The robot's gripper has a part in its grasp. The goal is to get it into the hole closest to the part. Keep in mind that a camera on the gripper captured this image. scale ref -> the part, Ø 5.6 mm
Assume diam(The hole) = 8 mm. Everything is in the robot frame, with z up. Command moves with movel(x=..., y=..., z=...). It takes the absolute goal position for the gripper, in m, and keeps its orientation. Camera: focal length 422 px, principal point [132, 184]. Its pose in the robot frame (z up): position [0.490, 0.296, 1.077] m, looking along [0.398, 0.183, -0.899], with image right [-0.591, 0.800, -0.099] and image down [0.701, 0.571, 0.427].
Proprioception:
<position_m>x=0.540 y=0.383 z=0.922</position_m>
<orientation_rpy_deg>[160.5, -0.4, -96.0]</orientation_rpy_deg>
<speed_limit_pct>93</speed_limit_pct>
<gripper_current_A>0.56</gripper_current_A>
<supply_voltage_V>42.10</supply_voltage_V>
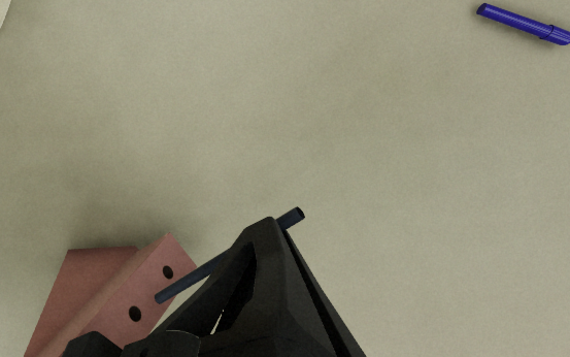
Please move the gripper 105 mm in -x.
movel(x=0.435, y=0.383, z=0.922)

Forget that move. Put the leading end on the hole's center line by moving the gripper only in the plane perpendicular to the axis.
movel(x=0.540, y=0.387, z=0.920)
